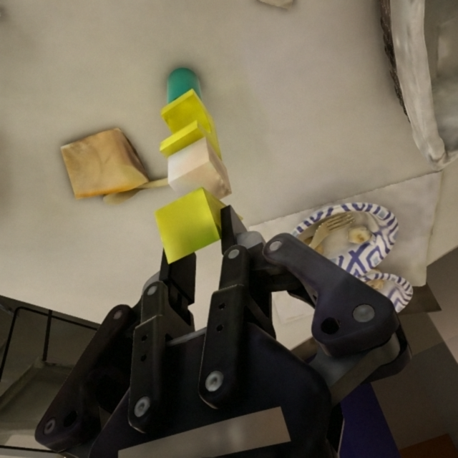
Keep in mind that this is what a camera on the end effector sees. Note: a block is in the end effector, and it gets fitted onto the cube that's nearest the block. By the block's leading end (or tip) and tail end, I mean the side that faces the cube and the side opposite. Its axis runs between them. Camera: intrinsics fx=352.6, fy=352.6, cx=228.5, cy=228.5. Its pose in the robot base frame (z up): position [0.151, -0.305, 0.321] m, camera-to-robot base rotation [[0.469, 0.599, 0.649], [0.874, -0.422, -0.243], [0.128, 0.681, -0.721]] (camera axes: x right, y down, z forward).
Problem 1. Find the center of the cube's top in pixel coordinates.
(200, 188)

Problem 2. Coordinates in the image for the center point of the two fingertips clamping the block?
(207, 233)

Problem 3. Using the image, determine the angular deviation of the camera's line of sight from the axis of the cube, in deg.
37

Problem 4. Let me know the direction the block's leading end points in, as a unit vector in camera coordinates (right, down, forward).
[-0.32, -0.88, 0.35]

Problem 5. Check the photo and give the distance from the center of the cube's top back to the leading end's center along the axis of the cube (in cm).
1.66

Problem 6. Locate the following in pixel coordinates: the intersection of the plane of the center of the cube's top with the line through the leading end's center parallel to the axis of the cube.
(201, 197)

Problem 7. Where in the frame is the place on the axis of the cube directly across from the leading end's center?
(203, 206)

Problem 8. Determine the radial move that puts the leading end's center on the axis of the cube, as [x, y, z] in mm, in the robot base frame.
[-6.0, 3.2, 0.0]

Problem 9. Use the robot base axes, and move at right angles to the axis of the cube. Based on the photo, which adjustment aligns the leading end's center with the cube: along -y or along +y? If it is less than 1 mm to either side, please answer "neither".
+y

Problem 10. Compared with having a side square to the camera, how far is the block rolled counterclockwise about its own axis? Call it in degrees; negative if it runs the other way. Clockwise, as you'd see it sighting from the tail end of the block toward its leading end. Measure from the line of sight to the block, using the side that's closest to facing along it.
19

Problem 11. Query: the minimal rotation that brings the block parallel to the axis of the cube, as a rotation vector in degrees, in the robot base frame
[0, -26, 0]

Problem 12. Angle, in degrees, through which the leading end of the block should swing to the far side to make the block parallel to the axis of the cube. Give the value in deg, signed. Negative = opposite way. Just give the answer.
24

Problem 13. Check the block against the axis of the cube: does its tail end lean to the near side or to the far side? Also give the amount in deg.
24° to the far side

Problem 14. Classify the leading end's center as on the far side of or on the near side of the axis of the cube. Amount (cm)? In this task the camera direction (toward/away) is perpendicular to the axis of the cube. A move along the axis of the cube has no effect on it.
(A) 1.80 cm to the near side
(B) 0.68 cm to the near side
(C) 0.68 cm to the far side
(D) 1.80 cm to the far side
C

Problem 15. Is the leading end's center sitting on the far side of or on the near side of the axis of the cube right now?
far side

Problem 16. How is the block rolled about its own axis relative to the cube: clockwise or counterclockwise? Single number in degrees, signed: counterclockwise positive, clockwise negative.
0
